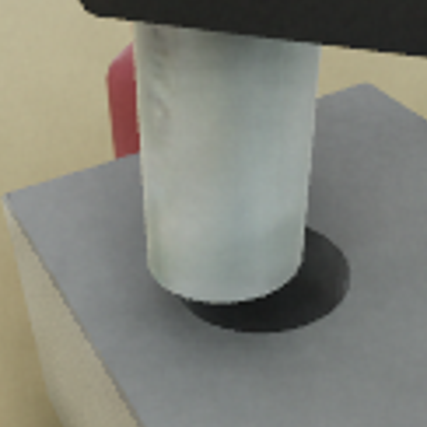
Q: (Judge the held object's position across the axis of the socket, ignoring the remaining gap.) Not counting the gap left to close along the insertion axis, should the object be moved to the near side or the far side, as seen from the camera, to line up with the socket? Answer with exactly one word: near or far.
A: far
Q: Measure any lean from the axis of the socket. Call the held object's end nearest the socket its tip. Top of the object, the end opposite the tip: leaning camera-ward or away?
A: Away
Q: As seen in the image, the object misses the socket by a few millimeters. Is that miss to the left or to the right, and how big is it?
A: To the left, 3.5 mm
